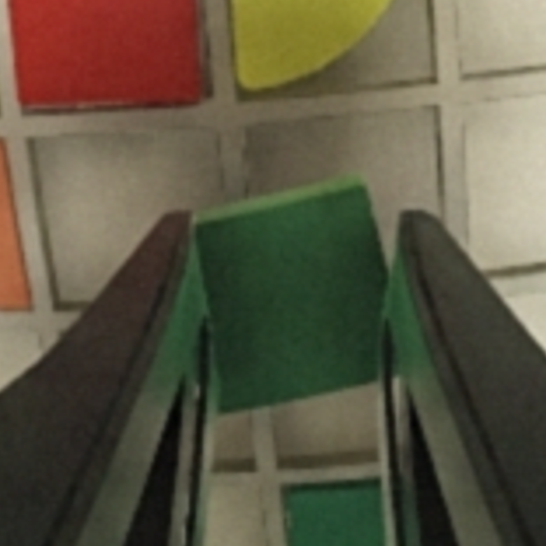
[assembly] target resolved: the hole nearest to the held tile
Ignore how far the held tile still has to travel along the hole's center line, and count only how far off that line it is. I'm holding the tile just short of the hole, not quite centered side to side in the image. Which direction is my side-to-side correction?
Rightward.
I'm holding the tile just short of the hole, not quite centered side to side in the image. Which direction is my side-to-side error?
Leftward.
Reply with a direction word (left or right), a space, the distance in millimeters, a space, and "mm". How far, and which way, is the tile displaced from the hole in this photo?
left 8.9 mm
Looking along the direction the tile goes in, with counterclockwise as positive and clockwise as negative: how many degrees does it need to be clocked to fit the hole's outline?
-9°
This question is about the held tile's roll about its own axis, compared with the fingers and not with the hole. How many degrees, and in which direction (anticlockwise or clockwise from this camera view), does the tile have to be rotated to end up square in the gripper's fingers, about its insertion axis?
14°, clockwise
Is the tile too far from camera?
Yes
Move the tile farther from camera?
No
